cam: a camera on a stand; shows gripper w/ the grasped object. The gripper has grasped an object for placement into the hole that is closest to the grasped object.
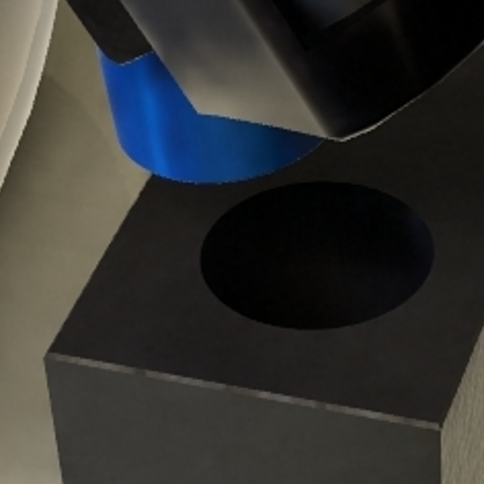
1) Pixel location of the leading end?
(230, 115)
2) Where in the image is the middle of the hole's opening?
(316, 253)
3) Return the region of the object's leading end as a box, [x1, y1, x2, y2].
[117, 48, 344, 185]
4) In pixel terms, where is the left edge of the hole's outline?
(199, 261)
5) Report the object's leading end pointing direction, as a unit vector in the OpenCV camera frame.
[0.14, 0.72, 0.68]
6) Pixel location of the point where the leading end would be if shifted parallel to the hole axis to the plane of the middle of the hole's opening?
(240, 245)
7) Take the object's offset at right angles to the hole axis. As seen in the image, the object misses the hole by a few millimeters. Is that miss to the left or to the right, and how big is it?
To the left, 10.0 mm
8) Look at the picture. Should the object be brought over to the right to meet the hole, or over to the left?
right
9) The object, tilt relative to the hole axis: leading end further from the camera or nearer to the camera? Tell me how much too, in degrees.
Nearer, 0.5°
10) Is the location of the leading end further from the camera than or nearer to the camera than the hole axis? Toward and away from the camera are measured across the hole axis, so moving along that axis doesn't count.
Further
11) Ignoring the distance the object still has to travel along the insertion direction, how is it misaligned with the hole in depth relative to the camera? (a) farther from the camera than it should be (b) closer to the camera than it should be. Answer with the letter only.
a
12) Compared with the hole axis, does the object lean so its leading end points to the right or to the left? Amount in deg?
Right, 5.1°
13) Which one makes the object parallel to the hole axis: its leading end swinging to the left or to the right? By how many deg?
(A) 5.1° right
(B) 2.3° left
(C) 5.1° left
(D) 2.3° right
C
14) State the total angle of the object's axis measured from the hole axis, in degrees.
5.1°
